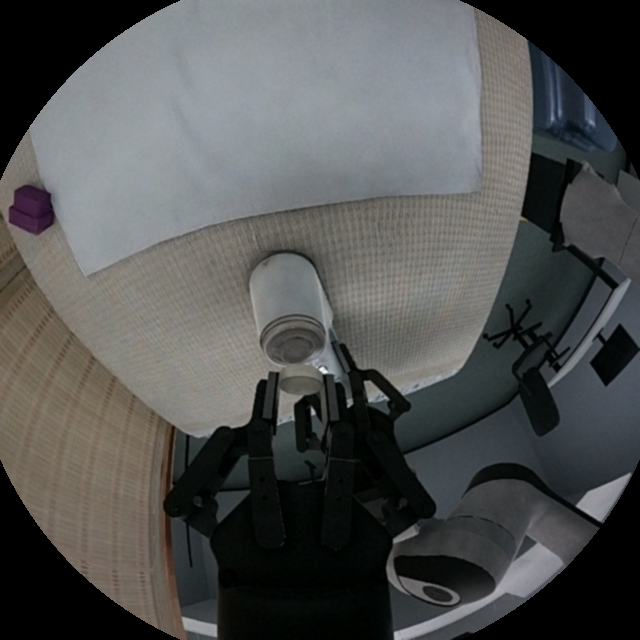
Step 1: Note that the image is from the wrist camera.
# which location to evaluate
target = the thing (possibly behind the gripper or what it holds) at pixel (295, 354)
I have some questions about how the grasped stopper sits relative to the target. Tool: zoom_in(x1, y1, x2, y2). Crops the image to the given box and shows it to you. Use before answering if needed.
zoom_in(250, 300, 360, 410)
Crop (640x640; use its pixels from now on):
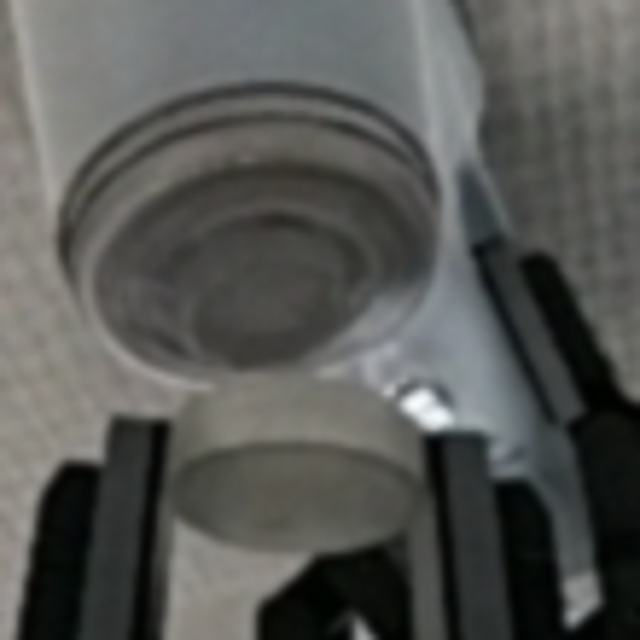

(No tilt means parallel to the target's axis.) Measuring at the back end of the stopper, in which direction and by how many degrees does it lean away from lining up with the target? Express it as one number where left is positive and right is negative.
+10°

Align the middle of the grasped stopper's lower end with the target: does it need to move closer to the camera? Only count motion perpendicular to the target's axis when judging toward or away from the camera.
no

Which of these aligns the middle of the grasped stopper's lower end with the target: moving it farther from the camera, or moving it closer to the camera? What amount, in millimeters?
farther, 11 mm

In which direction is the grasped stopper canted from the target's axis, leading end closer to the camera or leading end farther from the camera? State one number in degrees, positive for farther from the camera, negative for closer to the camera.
-5
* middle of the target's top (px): x=265, y=318
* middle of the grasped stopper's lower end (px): x=295, y=441
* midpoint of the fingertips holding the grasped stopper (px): x=293, y=514
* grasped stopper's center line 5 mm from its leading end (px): x=294, y=478
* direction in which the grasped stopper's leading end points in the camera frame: [-0.03, -0.74, 0.67]
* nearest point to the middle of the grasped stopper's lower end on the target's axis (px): x=296, y=492
